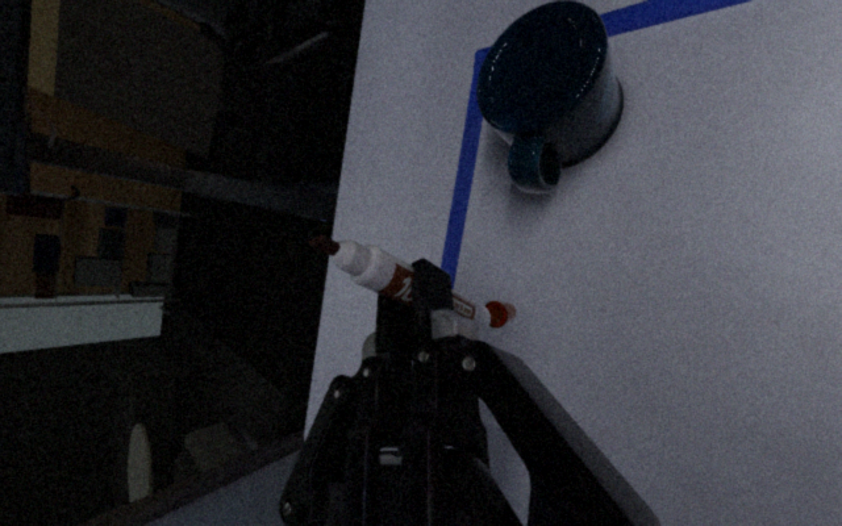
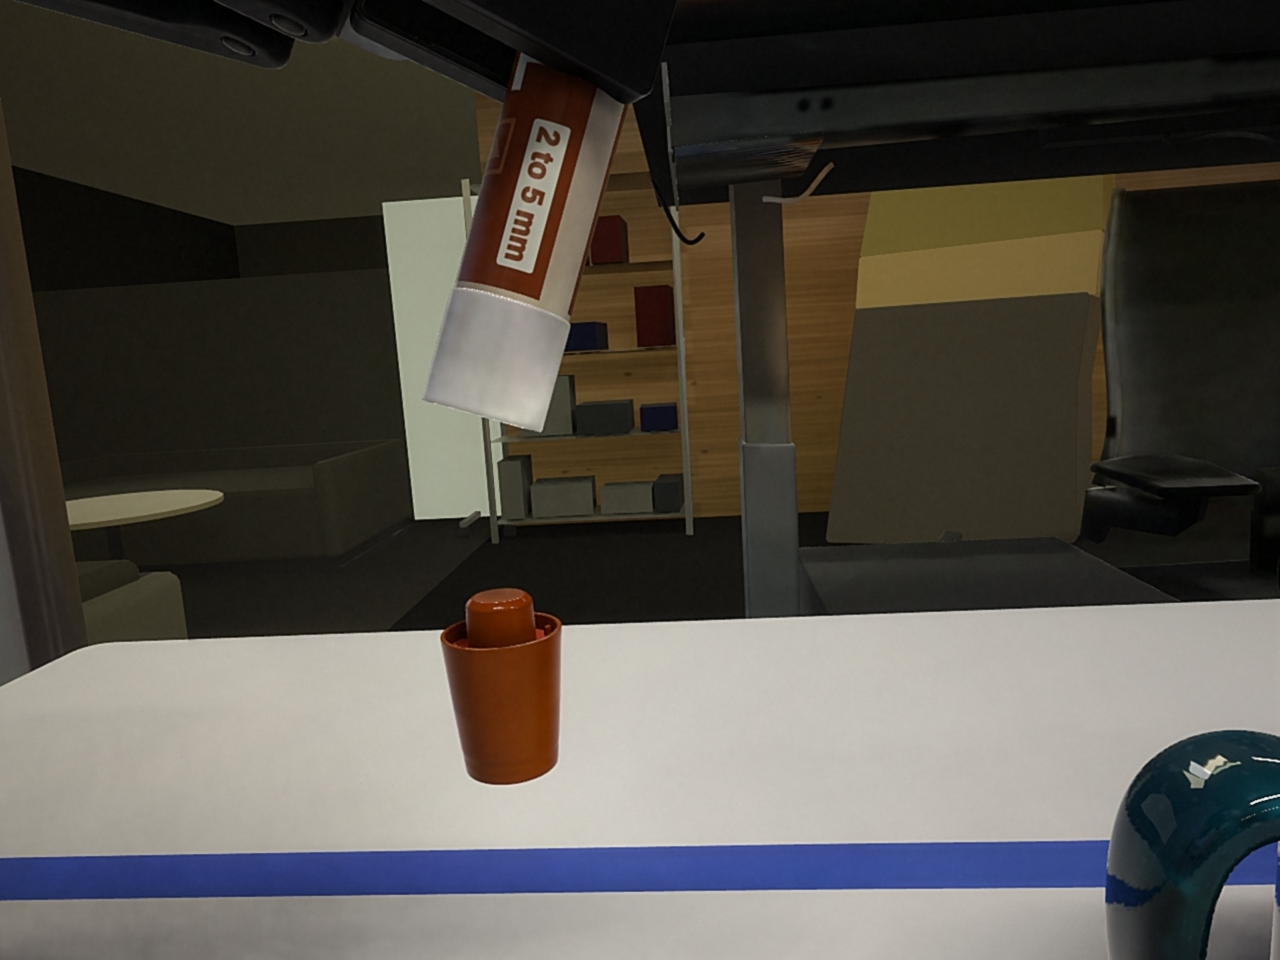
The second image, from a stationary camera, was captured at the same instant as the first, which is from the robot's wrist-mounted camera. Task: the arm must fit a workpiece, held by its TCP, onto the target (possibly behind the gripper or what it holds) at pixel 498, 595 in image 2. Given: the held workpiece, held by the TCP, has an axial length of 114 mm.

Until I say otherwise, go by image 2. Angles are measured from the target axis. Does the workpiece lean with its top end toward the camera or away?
away

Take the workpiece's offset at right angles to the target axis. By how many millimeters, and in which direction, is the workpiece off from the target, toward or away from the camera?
4.2 mm toward the camera

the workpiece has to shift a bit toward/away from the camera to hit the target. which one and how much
away, 4.2 mm

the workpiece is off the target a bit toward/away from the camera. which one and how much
toward, 4.2 mm

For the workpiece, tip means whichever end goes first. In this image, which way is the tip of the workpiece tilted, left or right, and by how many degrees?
Left, 20 degrees

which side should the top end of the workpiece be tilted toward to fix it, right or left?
left

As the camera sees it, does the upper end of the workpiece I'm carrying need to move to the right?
No
